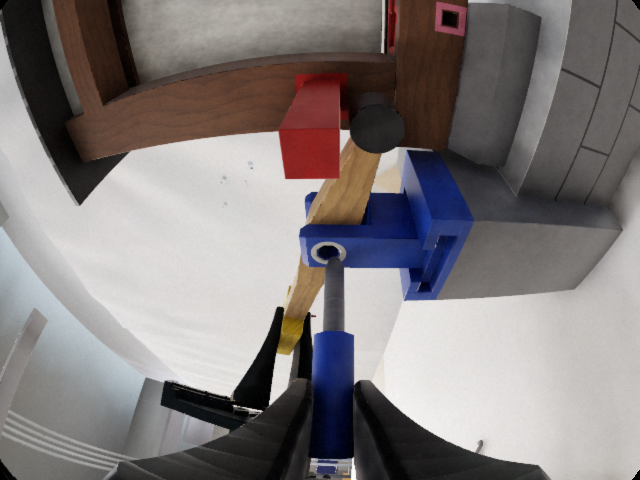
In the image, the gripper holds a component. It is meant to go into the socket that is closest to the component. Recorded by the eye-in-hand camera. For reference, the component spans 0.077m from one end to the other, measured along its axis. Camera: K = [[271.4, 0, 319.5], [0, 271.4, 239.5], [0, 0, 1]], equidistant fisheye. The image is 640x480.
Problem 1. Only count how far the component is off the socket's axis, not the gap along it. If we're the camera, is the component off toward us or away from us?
away from us

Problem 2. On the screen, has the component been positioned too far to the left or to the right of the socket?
It has been positioned too far to the right.

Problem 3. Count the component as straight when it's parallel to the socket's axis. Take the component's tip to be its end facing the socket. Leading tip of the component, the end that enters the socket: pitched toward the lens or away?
Toward the lens

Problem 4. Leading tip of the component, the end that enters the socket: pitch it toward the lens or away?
Away

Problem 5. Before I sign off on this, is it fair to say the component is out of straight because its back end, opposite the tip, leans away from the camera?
Yes
